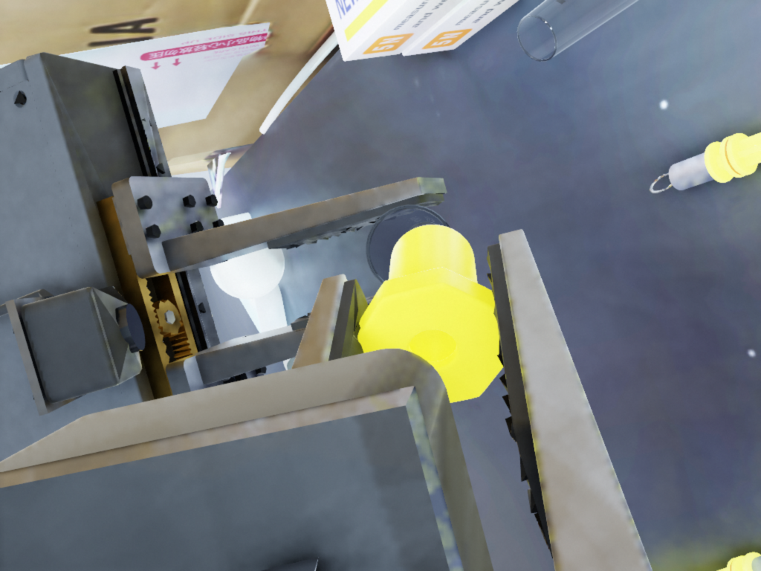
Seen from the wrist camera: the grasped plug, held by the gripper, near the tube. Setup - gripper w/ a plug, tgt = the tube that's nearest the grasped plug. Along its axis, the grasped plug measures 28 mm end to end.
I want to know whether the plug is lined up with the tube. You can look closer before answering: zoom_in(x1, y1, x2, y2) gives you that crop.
zoom_in(280, 110, 570, 400)
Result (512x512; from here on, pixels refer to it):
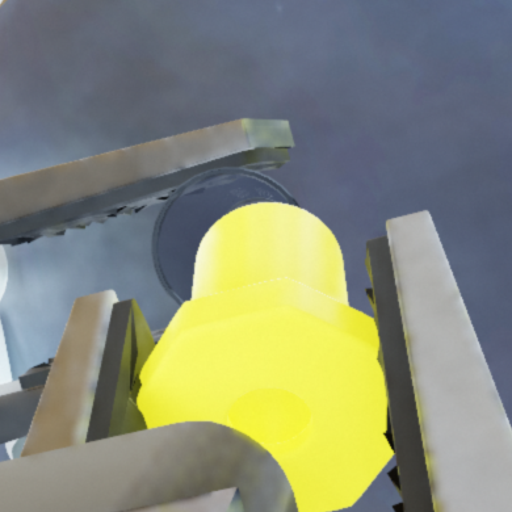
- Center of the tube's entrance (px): (230, 247)
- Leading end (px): (268, 266)

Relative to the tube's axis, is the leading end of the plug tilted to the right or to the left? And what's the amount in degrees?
1.0° left

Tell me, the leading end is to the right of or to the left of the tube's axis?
Right

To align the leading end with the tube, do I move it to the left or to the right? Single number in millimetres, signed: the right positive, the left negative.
-4.7

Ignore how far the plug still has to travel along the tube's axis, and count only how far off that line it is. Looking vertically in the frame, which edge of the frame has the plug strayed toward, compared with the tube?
The bottom edge

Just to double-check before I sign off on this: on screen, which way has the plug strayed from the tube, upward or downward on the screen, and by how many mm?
Downward, 1.9 mm
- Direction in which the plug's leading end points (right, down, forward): [0.06, -0.53, 0.85]
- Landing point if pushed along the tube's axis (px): (270, 263)

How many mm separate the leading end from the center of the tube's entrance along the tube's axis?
Unclear when looking along the axis: probably 0 to 14 mm. A look from the side would help.

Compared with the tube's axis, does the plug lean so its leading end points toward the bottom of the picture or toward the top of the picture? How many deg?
28.2° up

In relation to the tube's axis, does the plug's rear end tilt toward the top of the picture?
No
